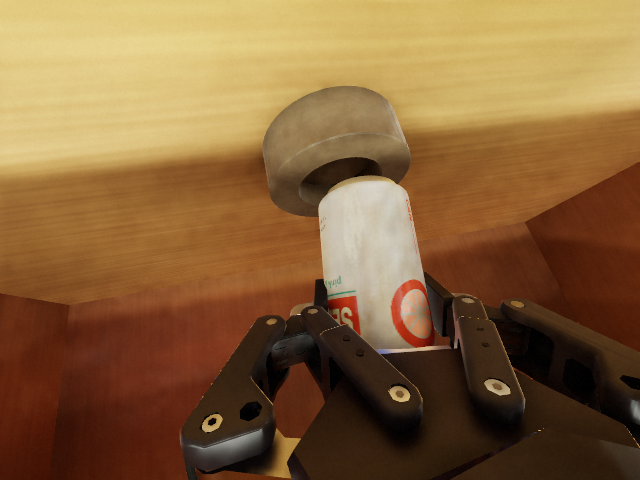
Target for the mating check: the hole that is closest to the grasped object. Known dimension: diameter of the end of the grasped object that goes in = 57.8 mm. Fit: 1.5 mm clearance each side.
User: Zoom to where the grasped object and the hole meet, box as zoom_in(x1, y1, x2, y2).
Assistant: zoom_in(160, 110, 530, 480)
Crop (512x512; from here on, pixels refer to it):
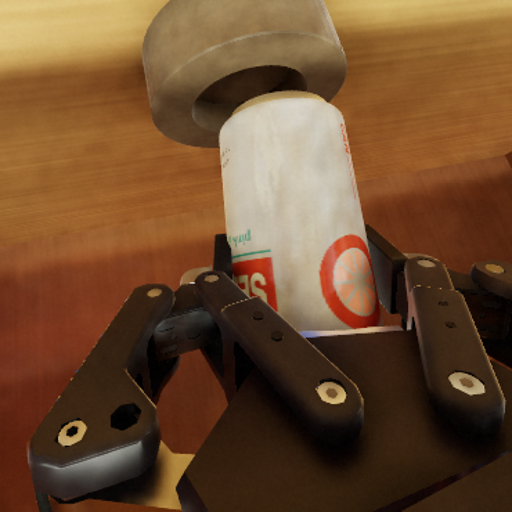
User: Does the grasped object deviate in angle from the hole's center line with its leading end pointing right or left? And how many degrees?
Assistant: 8 deg right
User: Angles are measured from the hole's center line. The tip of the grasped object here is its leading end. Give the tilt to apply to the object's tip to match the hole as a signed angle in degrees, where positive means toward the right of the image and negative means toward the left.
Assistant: -8°
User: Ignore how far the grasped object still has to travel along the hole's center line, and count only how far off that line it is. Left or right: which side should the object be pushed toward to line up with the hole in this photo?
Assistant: left
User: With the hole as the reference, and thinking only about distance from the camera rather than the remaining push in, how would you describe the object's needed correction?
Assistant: Further from the camera
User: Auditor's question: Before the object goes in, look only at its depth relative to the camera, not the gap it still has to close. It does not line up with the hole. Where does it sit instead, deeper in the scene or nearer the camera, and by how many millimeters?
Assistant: Nearer the camera, 8.0 mm
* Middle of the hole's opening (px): (249, 103)
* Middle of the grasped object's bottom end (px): (277, 115)
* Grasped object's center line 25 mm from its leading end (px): (284, 164)
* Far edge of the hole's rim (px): (258, 128)
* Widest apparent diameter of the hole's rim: 119 px
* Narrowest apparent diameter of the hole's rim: 60 px
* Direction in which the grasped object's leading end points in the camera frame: [-0.07, -0.95, 0.30]
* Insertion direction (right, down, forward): [-0.21, -0.92, 0.33]
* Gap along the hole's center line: 15.5 mm
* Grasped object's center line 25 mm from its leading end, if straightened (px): (292, 163)
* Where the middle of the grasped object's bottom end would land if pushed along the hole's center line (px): (269, 88)
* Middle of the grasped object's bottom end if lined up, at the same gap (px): (256, 129)
